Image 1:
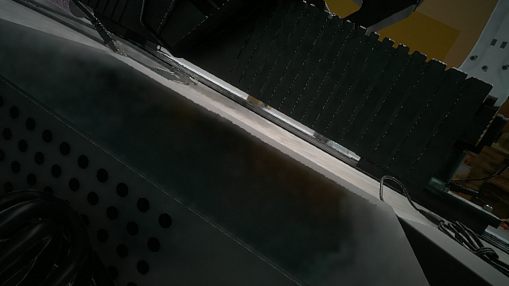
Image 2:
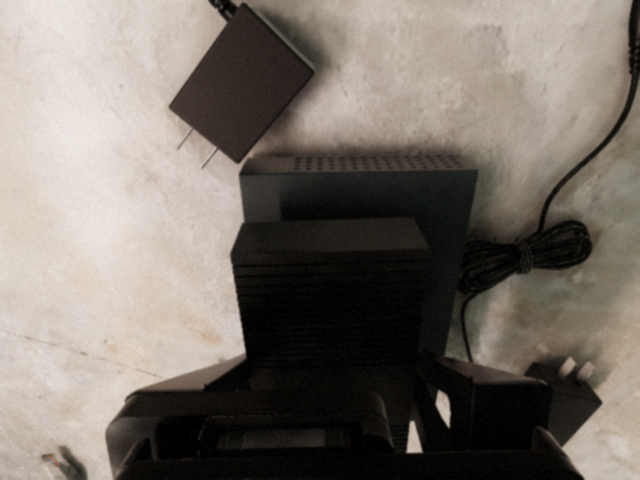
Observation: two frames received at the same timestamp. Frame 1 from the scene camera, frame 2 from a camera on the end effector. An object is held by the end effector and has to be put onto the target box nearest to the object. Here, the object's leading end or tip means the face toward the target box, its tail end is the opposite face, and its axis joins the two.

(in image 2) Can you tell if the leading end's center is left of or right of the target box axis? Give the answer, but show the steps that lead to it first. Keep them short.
Leading end at (330, 353), target box at (353, 321)
Gap along the axis ≈ 17.7 mm
Pushed straight on, it lands at (329, 328)
Its miss has a component of 24.3 px left
Scale that way ≈ 1.95 px/mm
Offset = 24.3 / 1.95 = 12.5 mm
Answer: left

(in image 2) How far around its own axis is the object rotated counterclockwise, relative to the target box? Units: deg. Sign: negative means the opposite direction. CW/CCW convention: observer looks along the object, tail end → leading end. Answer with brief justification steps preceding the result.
Across its leading end, its midline runs from (260, 355) to (401, 351)
Matched to the target box, that would run from (260, 354) to (401, 352)
So it's rolled about 1° counterclockwise
Answer: 1

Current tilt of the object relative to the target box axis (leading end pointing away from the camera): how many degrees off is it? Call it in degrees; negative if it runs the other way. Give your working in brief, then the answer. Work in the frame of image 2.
If it were straight, the object would be seen about 44° from end-on
It's seen about 44° from end-on
Its tail end leans 44 - 44 = 0°
Answer: 0

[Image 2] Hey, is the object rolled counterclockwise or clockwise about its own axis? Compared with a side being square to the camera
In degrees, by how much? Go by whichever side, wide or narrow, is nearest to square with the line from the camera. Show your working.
Across its leading end, its midline runs from (260, 355) to (401, 351)
Square to the camera, that would run from (260, 356) to (401, 350)
So it's rolled about 1° clockwise
Answer: clockwise, 1°

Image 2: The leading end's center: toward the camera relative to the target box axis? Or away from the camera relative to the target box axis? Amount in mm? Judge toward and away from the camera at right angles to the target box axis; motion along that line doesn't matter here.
away, 3.5 mm

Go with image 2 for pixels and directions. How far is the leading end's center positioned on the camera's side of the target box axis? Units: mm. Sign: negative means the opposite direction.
-3.5

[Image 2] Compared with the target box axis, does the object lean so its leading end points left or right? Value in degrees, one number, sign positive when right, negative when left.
0

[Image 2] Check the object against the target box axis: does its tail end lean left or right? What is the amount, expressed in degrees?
0°
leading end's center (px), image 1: (219, 73)
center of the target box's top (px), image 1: (193, 120)
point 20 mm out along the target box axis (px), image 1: (218, 66)
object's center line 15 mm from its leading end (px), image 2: (332, 377)
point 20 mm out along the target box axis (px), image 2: (357, 349)
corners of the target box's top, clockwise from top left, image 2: (237, 173), (480, 170), (433, 422), (266, 424)
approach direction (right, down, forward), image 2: [-0.01, -0.47, 0.88]
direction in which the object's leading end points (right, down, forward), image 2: [-0.01, -0.46, 0.89]
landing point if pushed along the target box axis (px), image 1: (200, 115)
